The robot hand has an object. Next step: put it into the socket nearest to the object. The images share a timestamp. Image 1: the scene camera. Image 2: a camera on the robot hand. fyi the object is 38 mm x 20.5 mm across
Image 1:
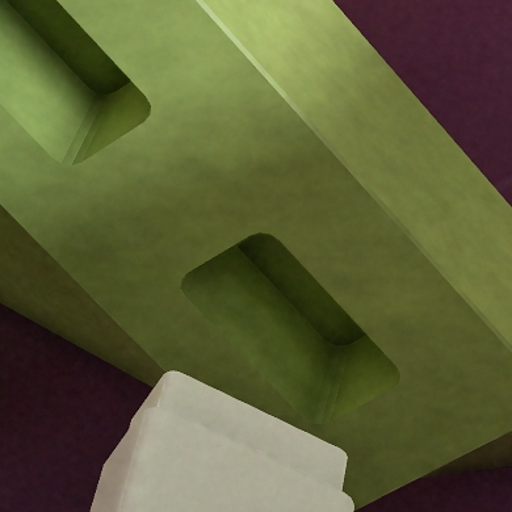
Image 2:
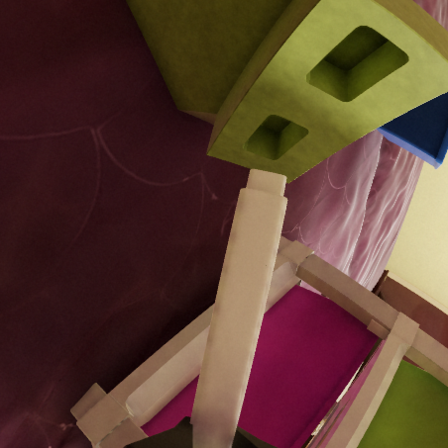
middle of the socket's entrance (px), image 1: x=291, y=331
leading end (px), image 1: x=239, y=440
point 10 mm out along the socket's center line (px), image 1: x=280, y=366
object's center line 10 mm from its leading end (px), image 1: x=229, y=484
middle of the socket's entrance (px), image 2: x=273, y=139
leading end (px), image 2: x=266, y=186
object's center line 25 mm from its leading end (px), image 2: x=256, y=233
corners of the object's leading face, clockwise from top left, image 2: x=250, y=168, x=287, y=175, x=279, y=201, x=249, y=195
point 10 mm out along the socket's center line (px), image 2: x=271, y=153
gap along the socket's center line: 32.2 mm
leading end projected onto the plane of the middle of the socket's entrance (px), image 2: x=274, y=136
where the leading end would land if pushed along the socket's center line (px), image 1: x=276, y=321
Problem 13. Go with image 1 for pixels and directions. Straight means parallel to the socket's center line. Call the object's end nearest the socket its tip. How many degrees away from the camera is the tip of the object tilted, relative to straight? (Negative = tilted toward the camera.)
-3°
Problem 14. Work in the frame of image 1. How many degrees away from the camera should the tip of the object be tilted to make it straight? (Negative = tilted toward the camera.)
3°
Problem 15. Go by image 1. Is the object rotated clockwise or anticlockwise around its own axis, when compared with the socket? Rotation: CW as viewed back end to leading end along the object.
anticlockwise
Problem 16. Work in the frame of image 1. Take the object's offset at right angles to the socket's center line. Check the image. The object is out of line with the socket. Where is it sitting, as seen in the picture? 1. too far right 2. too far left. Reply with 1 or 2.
2
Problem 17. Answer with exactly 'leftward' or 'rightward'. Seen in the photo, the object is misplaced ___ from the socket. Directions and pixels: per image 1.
leftward
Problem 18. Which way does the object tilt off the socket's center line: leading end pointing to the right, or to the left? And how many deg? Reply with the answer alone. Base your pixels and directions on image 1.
3° left
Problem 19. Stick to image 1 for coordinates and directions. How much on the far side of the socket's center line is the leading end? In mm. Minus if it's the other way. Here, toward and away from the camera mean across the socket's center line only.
-1.2
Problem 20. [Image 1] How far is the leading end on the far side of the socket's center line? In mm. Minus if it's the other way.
-1.2
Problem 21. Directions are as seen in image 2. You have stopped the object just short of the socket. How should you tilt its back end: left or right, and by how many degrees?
Right, 2°
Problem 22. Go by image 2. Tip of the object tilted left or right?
Right
